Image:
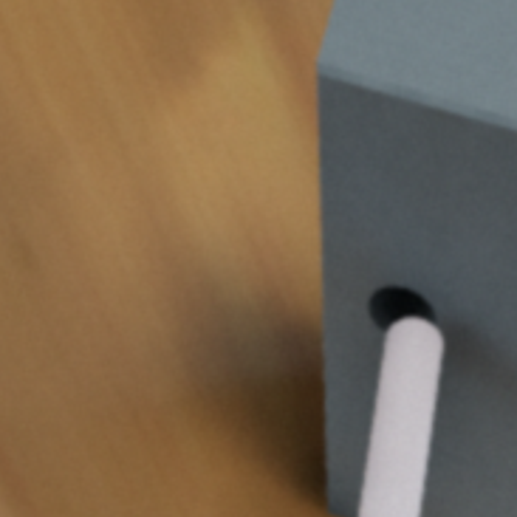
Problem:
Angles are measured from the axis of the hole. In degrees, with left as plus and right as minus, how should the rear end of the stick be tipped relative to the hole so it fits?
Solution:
+5°

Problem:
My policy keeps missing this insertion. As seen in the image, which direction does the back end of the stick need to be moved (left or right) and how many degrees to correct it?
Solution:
Left, 5 degrees

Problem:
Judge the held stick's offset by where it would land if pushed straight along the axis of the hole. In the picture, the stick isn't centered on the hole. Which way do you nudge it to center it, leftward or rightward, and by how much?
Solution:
Leftward, 2.3 mm

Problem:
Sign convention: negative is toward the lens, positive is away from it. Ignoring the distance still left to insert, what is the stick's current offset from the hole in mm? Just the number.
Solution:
-1.5

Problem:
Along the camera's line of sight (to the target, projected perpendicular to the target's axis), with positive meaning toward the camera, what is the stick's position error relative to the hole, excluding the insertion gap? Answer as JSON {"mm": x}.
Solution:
{"mm": 1.5}

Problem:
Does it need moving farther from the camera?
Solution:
Yes.

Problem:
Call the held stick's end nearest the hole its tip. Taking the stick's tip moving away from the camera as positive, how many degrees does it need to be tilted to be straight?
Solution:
-5°

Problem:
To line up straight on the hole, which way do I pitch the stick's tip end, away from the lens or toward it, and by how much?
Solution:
Toward the lens, 5°
